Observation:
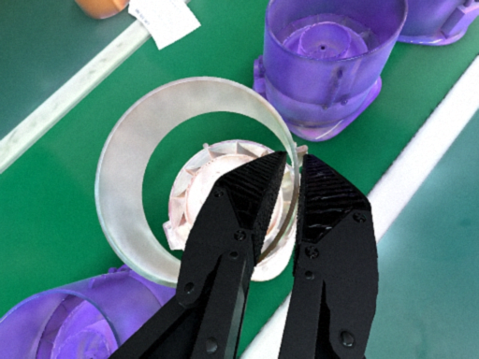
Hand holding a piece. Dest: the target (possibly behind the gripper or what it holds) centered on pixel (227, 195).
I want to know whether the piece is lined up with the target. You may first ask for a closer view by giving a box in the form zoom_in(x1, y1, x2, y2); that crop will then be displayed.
zoom_in(100, 50, 380, 330)
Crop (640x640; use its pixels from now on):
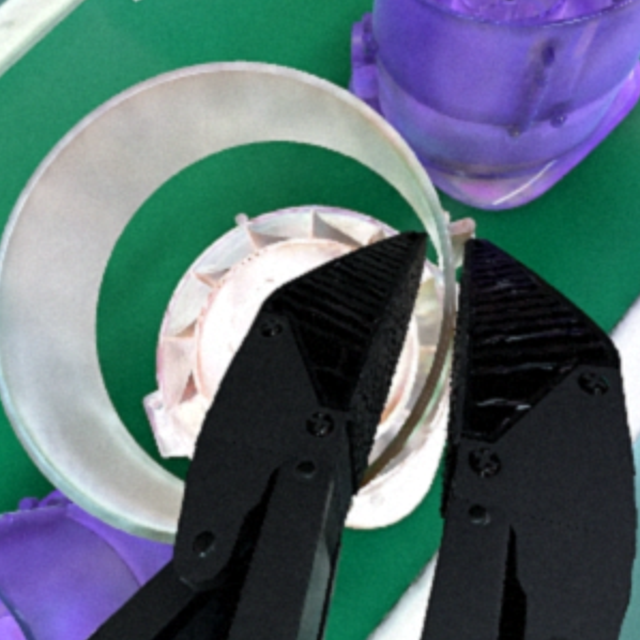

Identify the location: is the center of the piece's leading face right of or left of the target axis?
Left

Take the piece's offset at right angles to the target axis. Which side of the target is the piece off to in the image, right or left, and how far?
Left, 6.1 mm
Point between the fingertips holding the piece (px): [445, 246]
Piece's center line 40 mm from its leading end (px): [215, 290]
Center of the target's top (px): [291, 333]
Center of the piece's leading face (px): [260, 311]
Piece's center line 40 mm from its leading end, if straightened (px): [219, 270]

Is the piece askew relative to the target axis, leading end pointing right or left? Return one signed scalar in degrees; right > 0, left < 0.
+1

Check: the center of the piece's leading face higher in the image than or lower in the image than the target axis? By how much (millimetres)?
Higher, 2.9 mm

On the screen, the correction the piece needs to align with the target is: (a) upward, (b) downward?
(b) downward

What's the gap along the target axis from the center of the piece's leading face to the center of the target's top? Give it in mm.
Hard to tell from this far: about 18 to 37 mm. A closer look would settle it.
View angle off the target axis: 18°
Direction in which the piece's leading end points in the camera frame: [0.18, 0.16, 0.97]
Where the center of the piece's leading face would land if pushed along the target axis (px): [276, 326]

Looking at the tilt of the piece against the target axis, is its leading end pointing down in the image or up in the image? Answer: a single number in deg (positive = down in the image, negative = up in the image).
-8

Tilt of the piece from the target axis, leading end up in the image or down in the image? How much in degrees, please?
Up, 8°
